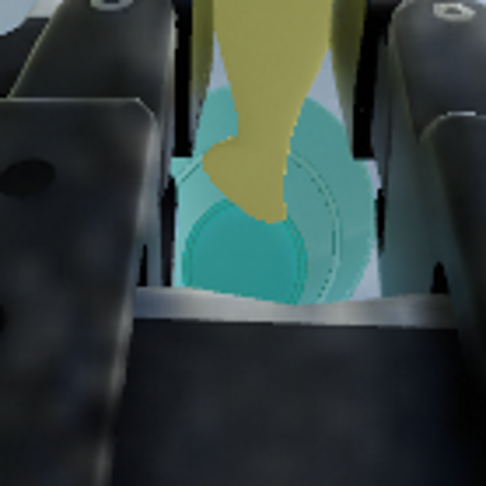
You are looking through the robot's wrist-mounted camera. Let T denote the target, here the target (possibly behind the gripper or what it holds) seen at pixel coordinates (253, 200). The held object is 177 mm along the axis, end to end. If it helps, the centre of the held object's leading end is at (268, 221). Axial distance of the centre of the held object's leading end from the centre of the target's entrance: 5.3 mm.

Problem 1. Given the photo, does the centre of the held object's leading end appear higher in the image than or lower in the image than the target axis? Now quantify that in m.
0.0075 m lower
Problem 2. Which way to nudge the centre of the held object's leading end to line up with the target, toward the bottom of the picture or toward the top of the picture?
Up
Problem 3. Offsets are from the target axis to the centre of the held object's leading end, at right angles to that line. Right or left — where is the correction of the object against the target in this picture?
Left
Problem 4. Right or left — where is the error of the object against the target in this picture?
Right
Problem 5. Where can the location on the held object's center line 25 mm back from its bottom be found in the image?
(270, 203)
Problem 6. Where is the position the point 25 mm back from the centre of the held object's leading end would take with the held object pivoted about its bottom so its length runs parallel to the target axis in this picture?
(272, 204)
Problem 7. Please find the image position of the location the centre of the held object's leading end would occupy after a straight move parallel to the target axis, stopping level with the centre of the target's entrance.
(267, 224)
